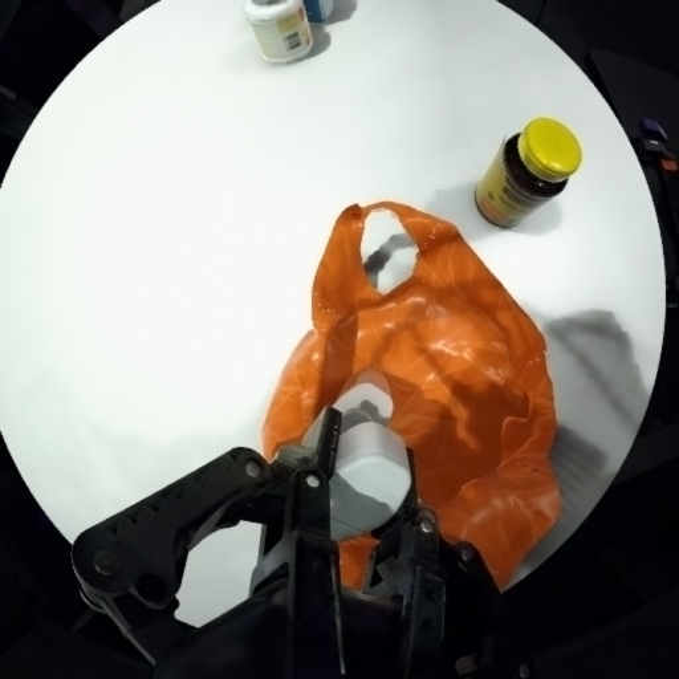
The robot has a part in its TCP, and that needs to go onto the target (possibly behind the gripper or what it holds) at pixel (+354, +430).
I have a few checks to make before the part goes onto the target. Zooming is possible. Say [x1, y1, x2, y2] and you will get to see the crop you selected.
[260, 390, 420, 550]
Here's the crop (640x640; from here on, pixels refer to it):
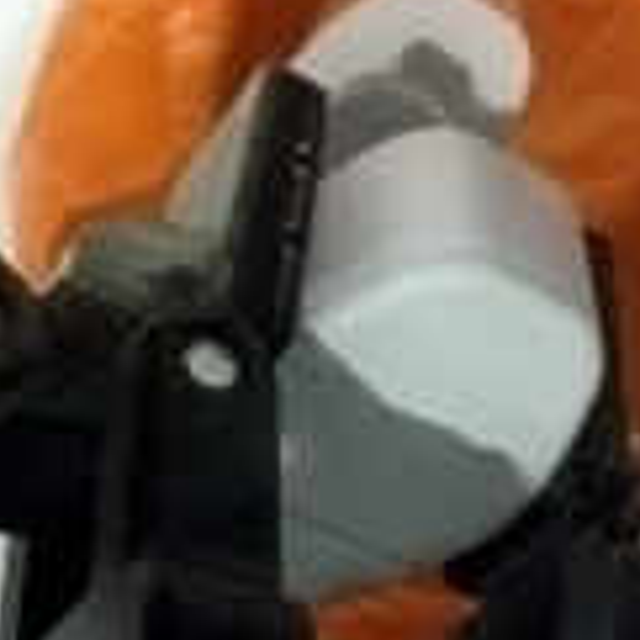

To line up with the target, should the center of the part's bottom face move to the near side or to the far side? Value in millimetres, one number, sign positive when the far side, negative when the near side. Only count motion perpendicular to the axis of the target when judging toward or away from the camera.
-5.2

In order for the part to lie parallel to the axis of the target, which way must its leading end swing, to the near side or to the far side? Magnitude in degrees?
17.7 degrees to the far side

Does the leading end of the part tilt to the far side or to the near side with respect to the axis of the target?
near side

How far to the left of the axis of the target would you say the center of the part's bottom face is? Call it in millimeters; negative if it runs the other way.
-2.8

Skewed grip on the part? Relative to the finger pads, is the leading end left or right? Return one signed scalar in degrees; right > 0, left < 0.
+0.2
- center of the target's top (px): (378, 161)
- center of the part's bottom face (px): (380, 311)
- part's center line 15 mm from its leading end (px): (379, 415)
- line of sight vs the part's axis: 40.0 degrees
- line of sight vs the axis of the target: 15.9 degrees
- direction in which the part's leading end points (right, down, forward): [0.05, -0.32, 0.94]
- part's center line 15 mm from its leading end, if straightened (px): (372, 373)
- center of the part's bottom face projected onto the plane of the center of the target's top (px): (394, 202)
